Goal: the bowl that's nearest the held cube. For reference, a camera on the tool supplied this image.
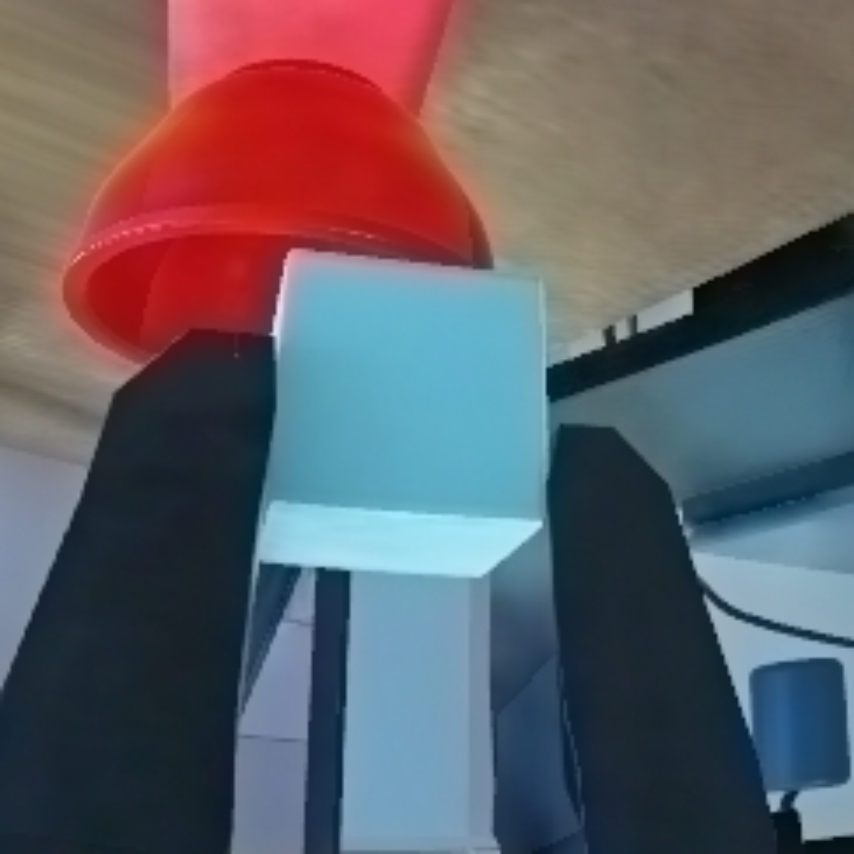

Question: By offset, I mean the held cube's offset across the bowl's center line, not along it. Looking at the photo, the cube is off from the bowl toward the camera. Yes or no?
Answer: Yes
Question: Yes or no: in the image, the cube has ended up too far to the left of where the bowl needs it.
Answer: No
